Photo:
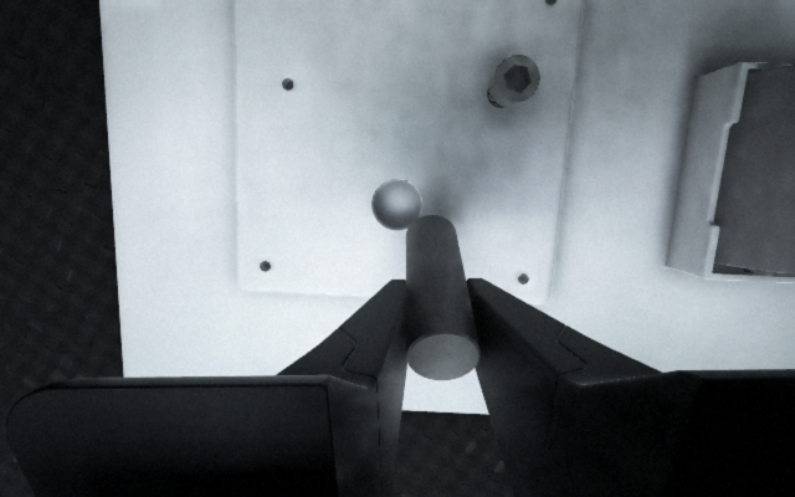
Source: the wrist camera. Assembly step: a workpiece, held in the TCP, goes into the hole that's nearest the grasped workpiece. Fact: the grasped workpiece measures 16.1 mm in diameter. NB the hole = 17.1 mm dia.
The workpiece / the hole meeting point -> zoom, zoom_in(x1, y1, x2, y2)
zoom_in(300, 140, 560, 400)
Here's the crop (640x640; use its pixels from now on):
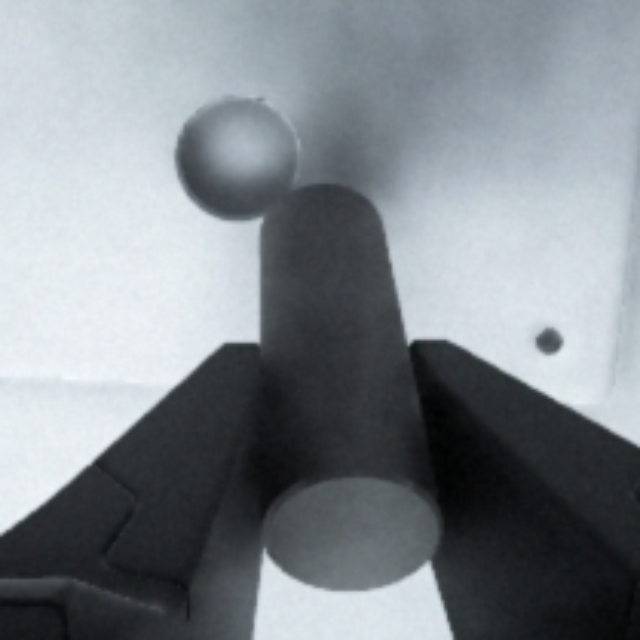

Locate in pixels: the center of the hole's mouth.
(238, 158)

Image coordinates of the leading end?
(321, 236)

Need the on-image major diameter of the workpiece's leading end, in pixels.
125 px

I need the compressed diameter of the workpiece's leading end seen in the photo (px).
104 px

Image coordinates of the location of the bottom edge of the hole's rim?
(238, 220)

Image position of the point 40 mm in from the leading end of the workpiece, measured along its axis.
(344, 461)

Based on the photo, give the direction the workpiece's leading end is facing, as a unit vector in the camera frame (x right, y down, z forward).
[0.01, -0.56, 0.83]

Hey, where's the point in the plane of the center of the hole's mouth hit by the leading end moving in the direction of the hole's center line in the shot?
(315, 226)

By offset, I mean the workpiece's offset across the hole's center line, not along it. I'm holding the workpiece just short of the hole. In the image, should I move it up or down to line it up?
up

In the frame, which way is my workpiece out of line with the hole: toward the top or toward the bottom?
bottom

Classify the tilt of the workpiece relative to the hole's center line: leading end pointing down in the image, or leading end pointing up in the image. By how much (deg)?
up, 25.1°

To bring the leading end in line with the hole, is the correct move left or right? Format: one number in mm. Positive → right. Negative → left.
-10.8

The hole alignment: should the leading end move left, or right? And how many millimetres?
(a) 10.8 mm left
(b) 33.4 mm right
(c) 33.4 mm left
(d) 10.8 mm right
a

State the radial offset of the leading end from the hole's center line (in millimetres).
14.3 mm
